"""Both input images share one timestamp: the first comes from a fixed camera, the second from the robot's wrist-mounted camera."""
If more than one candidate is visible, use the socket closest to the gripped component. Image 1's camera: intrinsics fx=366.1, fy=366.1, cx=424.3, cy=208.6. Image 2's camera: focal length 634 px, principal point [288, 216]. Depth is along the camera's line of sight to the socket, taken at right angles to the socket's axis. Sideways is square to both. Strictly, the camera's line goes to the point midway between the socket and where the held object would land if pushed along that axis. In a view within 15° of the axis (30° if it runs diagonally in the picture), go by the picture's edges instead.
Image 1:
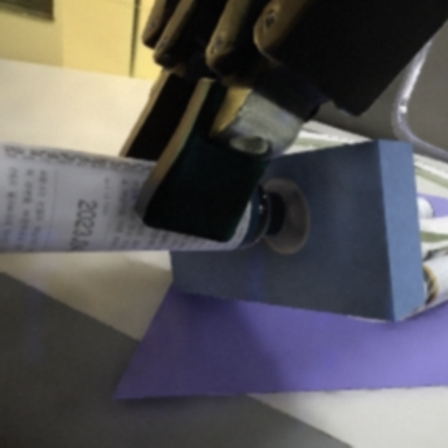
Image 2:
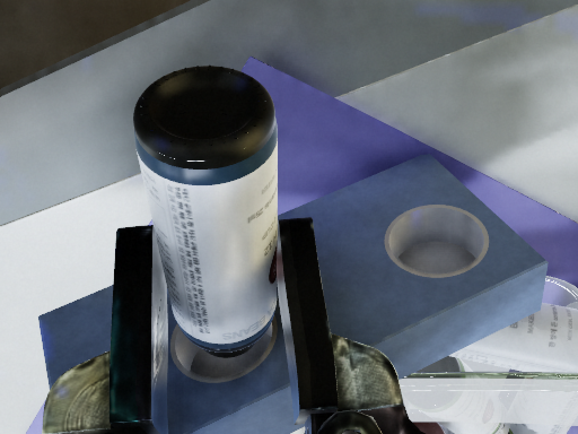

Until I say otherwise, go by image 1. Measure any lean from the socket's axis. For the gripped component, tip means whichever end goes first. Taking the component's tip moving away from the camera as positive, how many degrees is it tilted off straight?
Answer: -7°

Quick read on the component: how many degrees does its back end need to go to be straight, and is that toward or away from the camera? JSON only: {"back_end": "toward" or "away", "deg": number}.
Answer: {"back_end": "toward", "deg": 7}

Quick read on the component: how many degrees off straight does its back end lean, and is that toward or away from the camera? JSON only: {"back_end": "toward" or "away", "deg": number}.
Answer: {"back_end": "away", "deg": 7}

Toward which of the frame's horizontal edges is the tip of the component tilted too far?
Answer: Toward the bottom edge

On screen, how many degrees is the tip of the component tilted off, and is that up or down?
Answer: 10°, down

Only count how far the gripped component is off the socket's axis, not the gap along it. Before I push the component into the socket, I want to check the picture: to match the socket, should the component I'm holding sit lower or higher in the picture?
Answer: lower

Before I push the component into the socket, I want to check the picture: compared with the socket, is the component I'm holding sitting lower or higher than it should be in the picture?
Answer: higher

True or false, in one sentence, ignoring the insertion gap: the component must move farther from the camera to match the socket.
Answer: False, it must not move farther from the camera.

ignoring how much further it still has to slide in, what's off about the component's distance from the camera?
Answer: it's too far
